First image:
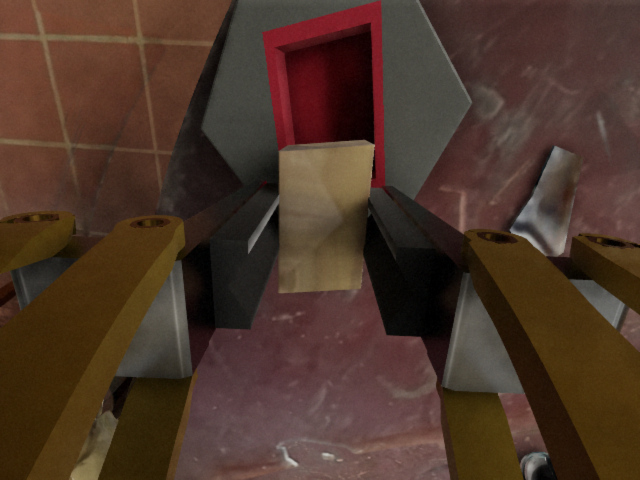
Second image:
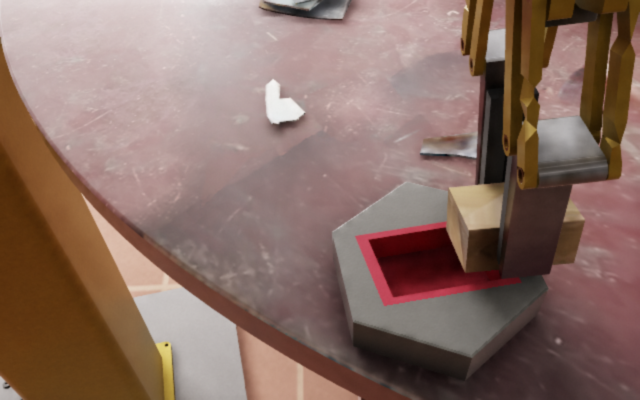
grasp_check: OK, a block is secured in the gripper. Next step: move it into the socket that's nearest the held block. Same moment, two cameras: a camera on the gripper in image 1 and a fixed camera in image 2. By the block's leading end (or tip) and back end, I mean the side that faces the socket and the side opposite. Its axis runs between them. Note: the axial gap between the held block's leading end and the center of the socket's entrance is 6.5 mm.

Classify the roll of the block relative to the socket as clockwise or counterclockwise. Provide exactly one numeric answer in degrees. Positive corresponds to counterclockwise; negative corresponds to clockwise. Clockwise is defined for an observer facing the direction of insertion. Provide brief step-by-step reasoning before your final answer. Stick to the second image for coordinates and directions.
Across its leading end, its midline runs from (451, 250) to (563, 240)
Matched to the socket, that would run from (453, 256) to (560, 235)
So it's rolled about 8° clockwise
Answer: -8
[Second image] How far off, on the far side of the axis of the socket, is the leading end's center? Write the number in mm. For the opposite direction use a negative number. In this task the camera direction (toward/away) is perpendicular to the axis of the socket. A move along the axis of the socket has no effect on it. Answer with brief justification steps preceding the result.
Leading end at (507, 245), socket at (435, 258)
Gap along the axis ≈ 6.5 mm
Pushed straight in, it lands at (504, 254)
Its miss has a component of 21.1 px to the far side
Scale that way ≈ 1.6 px/mm
Offset = 21.1 / 1.6 = 13.2 mm
Answer: 13.2
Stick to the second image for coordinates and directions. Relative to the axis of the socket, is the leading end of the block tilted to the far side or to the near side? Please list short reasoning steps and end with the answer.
Leading end at (507, 245)
10 mm back along its center line: (509, 231)
If it were straight, that would be at (511, 232)
The difference has a component of 1.3 px to the far side
At about 1.59 px/mm, that's 1.3 / 1.59 = 0.8 mm
Its back end leans asin(0.8 / 10) = 5° that way, so its leading end points to the near side
Answer: Near side
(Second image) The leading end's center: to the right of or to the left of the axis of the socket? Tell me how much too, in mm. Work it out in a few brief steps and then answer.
Leading end at (507, 245), socket at (435, 258)
Gap along the axis ≈ 6.5 mm
Pushed straight in, it lands at (504, 254)
Its miss has a component of 66.5 px right
Scale that way ≈ 2.1 px/mm
Offset = 66.5 / 2.1 = 31.7 mm
Answer: Right, 31.7 mm
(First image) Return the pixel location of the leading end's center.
(323, 204)
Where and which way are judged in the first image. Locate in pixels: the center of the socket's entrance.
(327, 116)
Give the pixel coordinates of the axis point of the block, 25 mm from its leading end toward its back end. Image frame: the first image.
(322, 222)
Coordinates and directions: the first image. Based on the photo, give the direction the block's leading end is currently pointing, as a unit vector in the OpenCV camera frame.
[0.01, -0.34, 0.94]
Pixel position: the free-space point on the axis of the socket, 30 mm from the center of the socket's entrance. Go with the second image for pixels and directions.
(442, 219)
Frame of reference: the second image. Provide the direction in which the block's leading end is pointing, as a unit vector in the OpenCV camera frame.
[0.10, 0.74, 0.66]
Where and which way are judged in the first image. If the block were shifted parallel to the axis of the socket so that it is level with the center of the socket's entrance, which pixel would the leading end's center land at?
(324, 200)
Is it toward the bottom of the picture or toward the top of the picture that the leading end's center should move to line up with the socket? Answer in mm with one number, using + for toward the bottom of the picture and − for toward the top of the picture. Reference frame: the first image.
-34.3
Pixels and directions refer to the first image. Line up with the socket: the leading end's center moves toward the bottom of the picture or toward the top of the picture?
Up
